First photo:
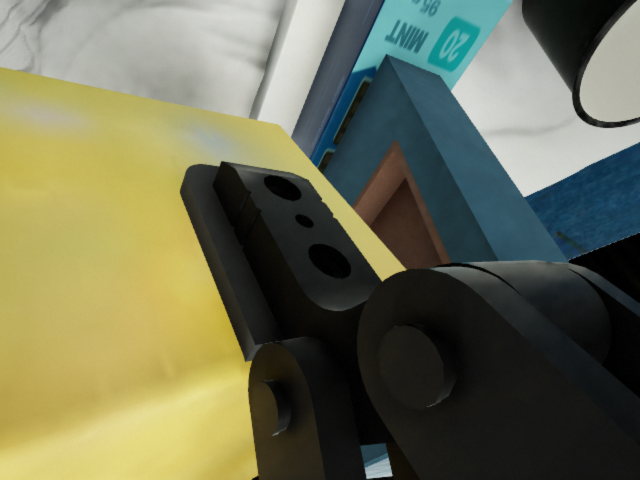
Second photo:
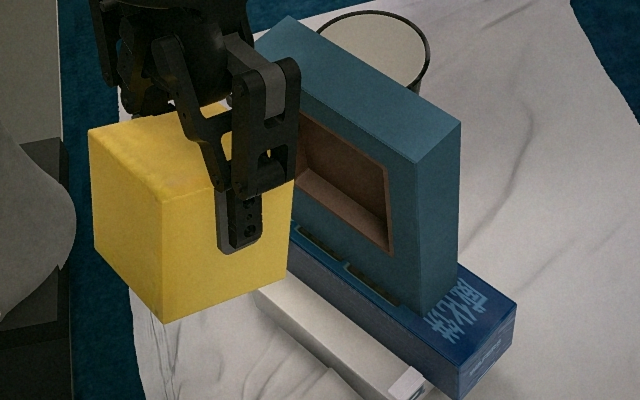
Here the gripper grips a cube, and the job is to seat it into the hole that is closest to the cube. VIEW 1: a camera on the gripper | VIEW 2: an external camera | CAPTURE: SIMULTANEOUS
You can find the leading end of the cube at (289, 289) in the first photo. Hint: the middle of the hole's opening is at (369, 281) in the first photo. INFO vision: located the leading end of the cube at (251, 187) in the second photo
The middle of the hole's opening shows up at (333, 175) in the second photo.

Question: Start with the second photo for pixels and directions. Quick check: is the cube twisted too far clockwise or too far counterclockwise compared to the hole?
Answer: counterclockwise
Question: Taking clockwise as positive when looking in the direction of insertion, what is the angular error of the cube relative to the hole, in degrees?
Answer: -9°
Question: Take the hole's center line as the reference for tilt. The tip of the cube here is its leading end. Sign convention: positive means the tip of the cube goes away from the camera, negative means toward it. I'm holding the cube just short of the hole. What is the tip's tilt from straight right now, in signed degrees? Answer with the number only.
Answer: 14
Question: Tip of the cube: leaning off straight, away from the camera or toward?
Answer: Away
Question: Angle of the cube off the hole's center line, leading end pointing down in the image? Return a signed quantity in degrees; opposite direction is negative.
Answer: 19
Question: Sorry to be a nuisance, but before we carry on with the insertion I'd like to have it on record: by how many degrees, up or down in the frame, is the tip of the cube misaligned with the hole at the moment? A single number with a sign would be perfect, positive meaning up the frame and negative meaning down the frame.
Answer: -19°
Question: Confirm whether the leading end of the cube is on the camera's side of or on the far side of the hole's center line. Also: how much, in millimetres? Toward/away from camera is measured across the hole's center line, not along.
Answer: Camera's side, 7.5 mm
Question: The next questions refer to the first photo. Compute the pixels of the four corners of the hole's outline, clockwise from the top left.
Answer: (394, 149), (466, 321), (344, 409), (320, 260)
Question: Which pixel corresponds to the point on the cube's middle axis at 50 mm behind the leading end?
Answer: (101, 321)
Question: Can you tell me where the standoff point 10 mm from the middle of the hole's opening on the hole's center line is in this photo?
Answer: (347, 278)
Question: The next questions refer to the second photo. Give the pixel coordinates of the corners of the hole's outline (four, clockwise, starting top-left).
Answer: (273, 93), (382, 168), (390, 253), (292, 181)
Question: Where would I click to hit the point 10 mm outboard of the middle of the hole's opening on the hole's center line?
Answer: (320, 187)
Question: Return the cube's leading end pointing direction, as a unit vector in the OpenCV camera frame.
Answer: [0.78, -0.28, 0.55]
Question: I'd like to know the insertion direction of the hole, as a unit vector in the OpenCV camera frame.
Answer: [0.69, -0.63, 0.36]
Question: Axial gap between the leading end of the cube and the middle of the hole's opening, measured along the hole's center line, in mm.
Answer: 41.1 mm
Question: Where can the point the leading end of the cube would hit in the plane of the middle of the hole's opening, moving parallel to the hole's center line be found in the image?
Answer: (307, 138)
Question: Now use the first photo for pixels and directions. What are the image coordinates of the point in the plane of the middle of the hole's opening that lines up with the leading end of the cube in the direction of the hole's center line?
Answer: (403, 301)
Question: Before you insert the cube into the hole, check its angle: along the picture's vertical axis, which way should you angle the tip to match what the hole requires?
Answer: Down
